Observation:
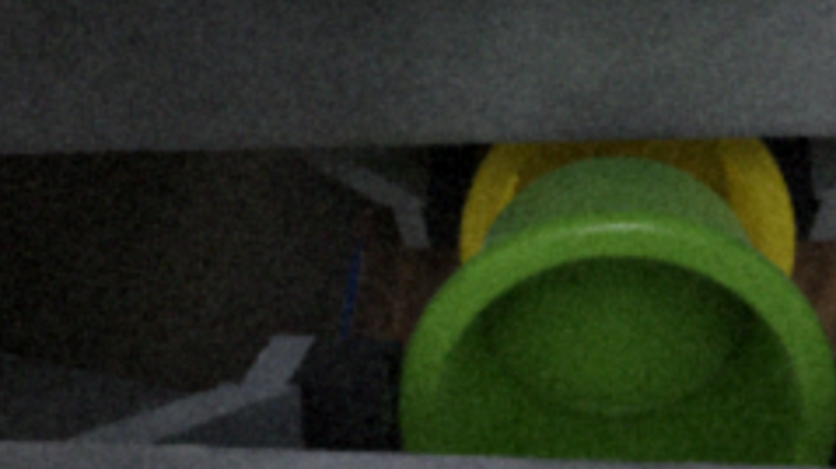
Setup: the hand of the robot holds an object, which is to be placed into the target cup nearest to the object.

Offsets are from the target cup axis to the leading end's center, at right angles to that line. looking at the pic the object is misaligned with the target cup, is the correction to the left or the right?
to the right

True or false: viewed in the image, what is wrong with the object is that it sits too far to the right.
False

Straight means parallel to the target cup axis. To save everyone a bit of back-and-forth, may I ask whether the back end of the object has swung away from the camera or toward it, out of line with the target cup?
Away

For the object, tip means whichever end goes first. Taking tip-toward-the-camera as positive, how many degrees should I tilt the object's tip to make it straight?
-6 degrees

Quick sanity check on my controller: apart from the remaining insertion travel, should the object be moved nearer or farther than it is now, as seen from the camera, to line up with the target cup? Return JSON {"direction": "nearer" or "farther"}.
{"direction": "farther"}

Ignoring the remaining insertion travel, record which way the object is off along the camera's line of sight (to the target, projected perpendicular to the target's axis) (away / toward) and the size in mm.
Toward, 3.5 mm

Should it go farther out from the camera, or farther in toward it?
Farther out from the camera, 3.5 mm.
